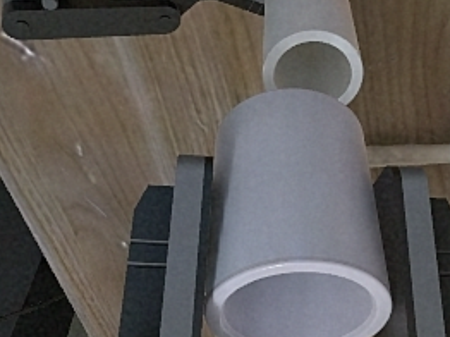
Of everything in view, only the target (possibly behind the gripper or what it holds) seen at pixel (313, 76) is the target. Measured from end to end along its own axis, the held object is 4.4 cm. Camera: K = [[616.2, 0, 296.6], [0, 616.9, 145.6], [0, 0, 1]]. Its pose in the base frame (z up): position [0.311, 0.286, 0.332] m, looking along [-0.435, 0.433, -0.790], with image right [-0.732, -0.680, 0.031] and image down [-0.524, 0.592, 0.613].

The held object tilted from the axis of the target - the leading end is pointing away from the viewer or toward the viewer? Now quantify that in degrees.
8° toward
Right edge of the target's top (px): x=364, y=72

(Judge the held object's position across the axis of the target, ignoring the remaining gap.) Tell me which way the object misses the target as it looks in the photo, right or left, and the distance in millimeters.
Left, 6.9 millimeters

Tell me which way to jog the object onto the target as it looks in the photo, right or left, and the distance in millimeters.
Right, 6.9 millimeters
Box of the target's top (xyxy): [263, 31, 363, 117]
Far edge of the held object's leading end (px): x=293, y=191

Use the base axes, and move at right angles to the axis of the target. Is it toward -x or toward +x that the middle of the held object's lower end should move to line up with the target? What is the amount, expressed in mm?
4.5 mm -x

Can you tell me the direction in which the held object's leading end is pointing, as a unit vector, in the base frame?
[0.10, -0.09, -0.99]

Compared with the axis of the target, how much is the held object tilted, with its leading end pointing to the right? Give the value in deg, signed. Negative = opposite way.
0
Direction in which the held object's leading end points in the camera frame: [-0.05, -0.71, 0.70]

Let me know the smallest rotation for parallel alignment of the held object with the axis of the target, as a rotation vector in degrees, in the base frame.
[5, 6, 0]
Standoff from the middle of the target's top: 28.0 mm
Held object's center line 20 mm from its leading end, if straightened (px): x=291, y=203
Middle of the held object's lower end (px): x=289, y=143
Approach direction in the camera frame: [-0.03, -0.61, 0.79]
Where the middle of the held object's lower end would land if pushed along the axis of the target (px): x=287, y=79
